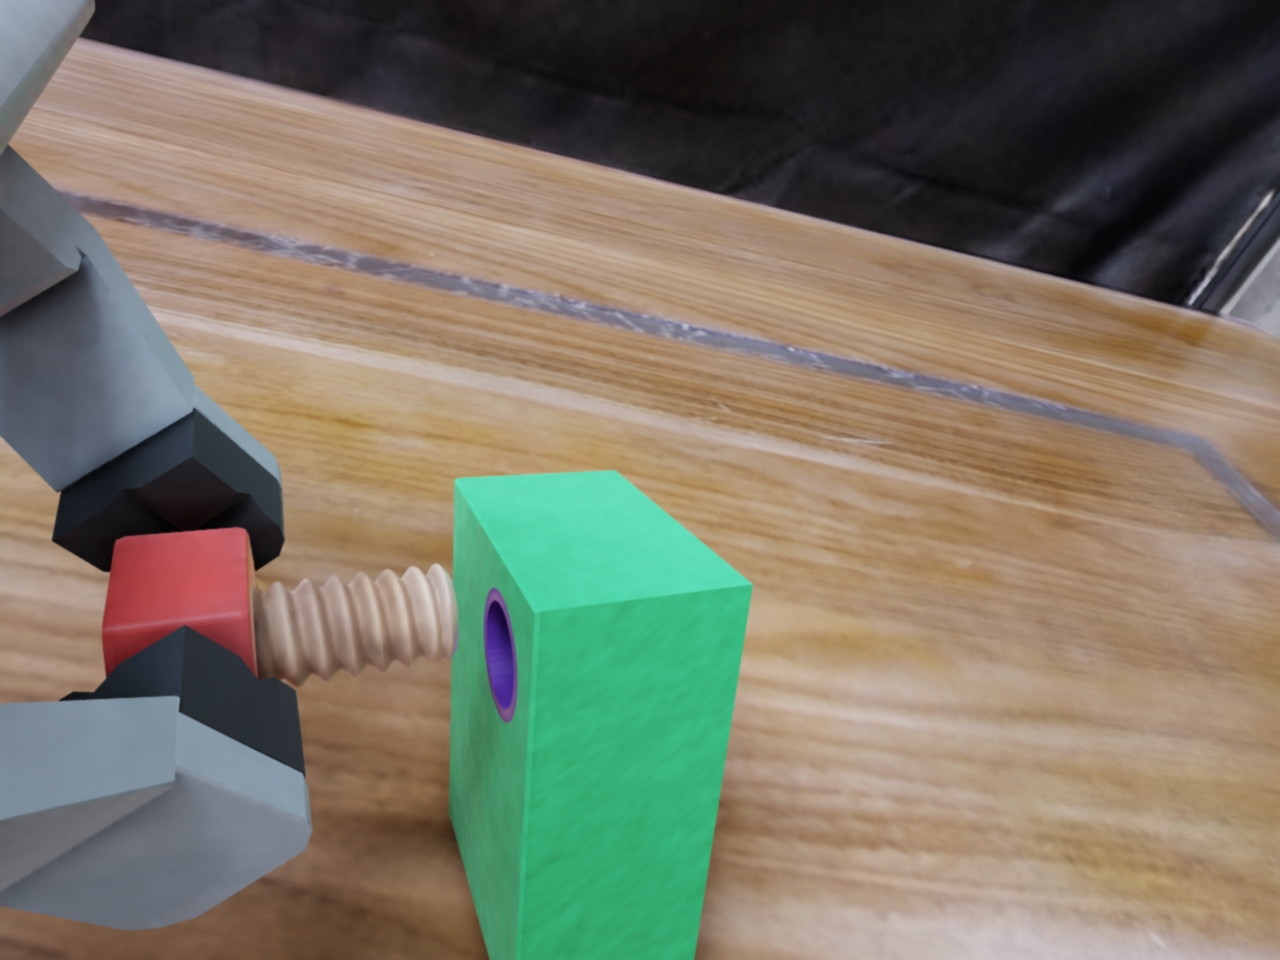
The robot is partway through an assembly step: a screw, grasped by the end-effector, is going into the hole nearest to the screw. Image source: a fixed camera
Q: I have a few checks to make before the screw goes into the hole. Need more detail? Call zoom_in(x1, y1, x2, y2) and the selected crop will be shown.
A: zoom_in(10, 270, 610, 870)
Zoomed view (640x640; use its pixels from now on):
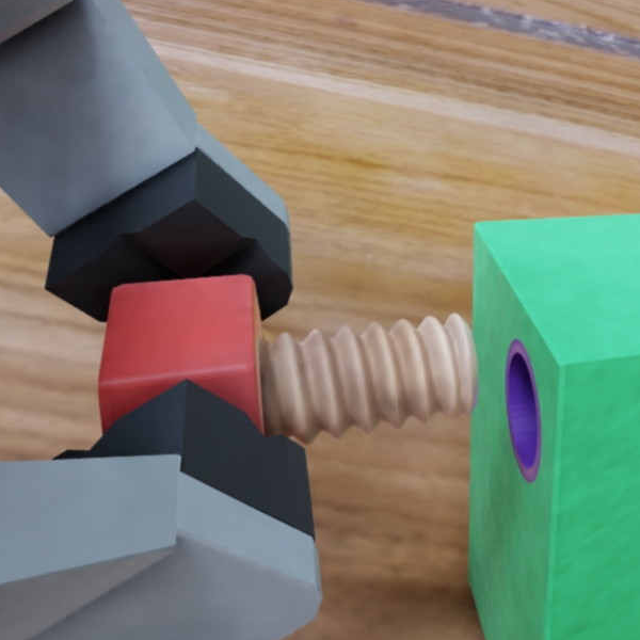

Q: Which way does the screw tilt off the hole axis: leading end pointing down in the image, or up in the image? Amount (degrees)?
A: Up, 1°

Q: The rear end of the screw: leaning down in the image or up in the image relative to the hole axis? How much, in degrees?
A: Down, 1°

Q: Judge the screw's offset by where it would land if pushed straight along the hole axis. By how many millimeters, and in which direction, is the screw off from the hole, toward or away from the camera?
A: 7.8 mm toward the camera

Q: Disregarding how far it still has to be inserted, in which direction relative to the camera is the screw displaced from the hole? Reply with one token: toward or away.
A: toward

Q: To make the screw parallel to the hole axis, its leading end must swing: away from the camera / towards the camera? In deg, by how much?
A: Towards, 1°

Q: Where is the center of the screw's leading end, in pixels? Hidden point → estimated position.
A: (469, 364)

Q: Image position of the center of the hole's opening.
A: (522, 409)

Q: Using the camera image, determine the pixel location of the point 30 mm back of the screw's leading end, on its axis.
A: (166, 407)

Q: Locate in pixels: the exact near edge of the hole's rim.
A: (536, 409)

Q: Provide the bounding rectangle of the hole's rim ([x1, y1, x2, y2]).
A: [508, 352, 537, 468]

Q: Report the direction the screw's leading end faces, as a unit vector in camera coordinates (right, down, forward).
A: [0.90, -0.07, 0.44]

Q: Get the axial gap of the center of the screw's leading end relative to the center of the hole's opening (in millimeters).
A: 7.4 mm
